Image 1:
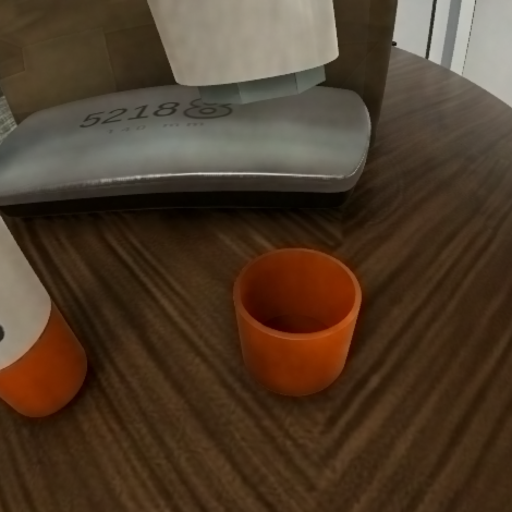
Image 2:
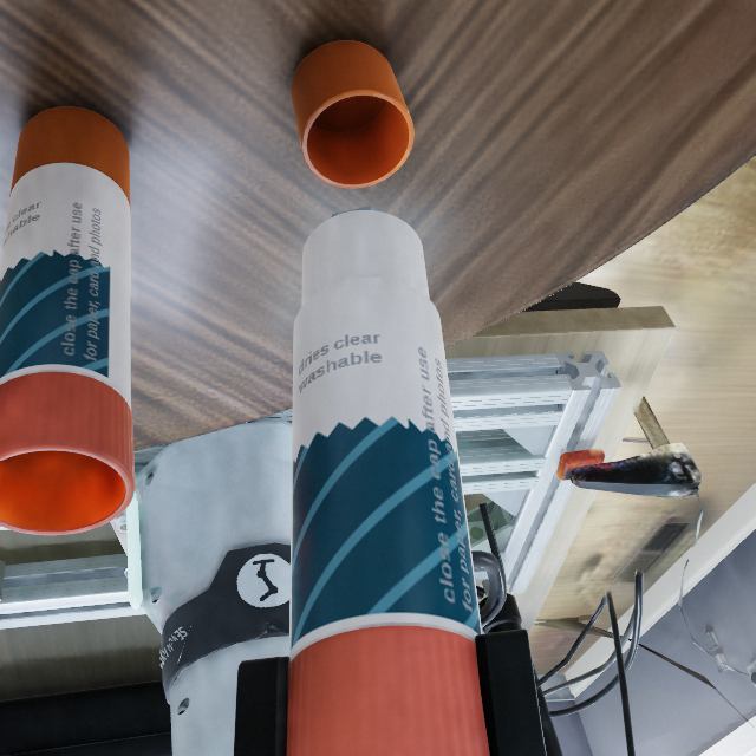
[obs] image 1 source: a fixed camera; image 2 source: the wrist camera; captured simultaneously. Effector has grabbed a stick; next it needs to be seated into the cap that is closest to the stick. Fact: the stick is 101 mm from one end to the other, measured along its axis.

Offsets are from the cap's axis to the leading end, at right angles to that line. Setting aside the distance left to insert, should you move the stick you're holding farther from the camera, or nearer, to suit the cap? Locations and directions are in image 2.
Farther
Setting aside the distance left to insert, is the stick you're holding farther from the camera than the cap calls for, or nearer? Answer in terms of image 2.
Nearer
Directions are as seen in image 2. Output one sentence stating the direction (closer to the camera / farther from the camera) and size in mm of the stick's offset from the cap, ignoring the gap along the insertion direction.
The stick is 6 mm closer to the camera.
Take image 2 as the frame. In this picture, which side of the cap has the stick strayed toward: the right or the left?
It has strayed toward the left.
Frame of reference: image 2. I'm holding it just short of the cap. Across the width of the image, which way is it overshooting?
To the left.
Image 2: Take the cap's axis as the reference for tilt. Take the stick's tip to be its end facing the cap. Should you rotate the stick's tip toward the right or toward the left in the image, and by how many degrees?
Toward the left, 8°
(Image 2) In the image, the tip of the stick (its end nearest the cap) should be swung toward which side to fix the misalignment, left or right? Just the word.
left
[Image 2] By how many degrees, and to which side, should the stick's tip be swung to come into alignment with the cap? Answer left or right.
8 degrees, left
